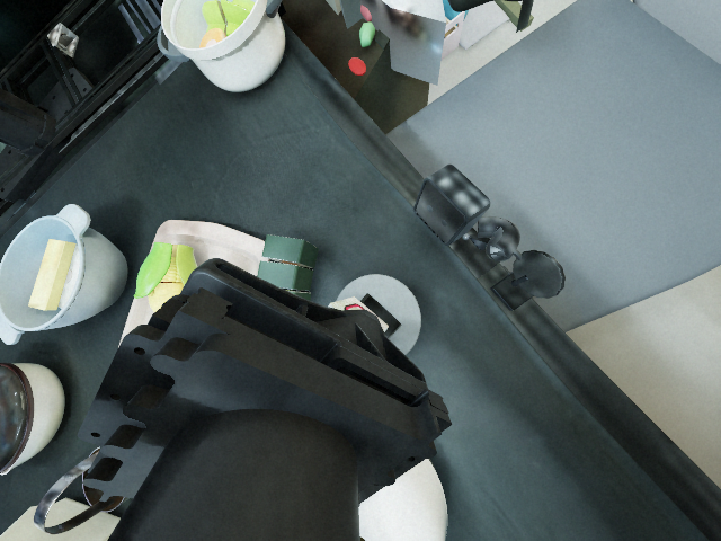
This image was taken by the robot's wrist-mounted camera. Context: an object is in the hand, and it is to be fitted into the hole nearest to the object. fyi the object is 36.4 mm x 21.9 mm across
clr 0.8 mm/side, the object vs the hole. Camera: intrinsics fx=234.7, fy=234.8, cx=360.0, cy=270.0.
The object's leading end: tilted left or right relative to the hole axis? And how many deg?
Can't tell exactly from this view: probably between 2 deg left and 37 deg right. I'd look again from closer, or from another side.
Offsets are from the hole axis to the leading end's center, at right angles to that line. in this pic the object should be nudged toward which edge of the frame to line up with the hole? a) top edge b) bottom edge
a
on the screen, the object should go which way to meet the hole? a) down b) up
b
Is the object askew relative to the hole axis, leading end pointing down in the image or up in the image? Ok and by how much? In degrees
Unclear from this view: probably between 12 deg up and 27 deg down. A closer look or another angle would help.
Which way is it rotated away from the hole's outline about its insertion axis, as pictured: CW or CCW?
CCW
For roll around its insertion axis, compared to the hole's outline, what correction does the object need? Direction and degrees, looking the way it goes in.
Clockwise 5°
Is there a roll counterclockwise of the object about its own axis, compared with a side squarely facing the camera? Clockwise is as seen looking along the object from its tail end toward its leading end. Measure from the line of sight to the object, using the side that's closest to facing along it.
yes
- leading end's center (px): x=364, y=321
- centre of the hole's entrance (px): x=375, y=318
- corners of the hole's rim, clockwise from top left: x=367, y=292, x=402, y=324, x=382, y=345, x=349, y=313
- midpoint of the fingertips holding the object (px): x=359, y=324
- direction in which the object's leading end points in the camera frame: [0.43, -0.02, 0.90]
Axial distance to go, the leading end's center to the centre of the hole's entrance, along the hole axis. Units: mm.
Unclear from nearly end-on: about 0 to 14 mm. A look from the side would help.
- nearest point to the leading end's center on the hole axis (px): x=374, y=319
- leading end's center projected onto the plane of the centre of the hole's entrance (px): x=365, y=320
